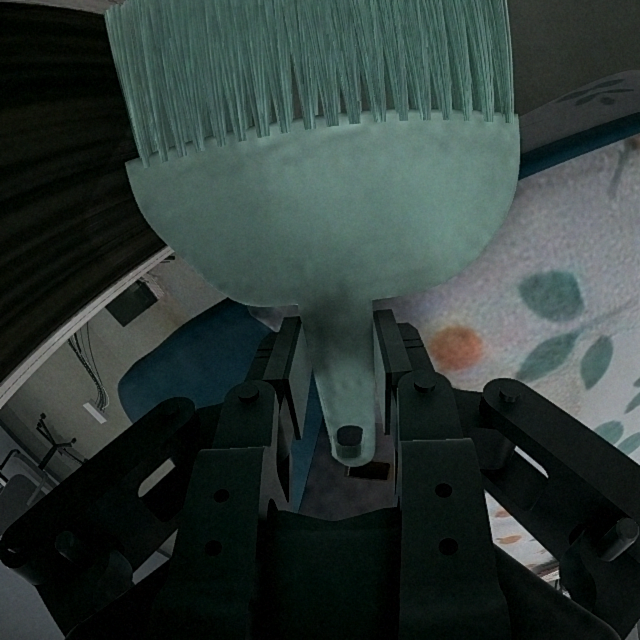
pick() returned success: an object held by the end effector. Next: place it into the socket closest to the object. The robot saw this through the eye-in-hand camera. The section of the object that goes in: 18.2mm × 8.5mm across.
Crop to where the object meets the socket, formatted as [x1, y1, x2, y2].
[260, 350, 440, 530]
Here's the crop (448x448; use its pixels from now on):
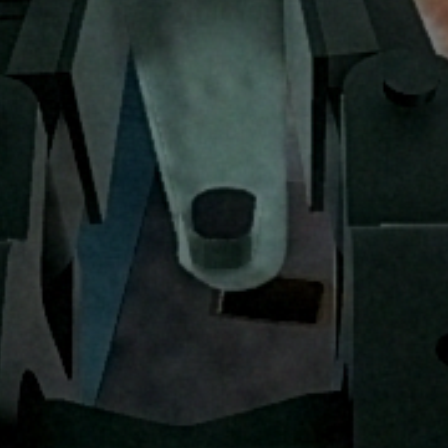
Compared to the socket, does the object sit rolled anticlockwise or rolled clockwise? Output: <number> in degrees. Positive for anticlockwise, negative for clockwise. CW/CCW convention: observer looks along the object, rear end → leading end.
7
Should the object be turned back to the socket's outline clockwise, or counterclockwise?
clockwise
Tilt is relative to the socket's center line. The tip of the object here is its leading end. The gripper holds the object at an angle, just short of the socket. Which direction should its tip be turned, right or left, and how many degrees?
Left, 8 degrees
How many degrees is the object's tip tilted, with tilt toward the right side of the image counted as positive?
8°
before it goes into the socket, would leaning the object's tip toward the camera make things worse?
yes
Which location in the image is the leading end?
x=237, y=276
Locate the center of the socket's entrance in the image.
x=272, y=298
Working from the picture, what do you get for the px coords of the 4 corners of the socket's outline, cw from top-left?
x=225, y=270, x=325, y=281, x=322, y=325, x=217, y=313
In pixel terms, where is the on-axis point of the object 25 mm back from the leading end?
x=228, y=182
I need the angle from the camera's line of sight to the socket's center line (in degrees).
31
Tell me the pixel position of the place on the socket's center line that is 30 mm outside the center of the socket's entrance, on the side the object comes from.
x=289, y=204
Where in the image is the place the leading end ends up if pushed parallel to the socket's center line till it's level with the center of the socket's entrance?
x=235, y=298
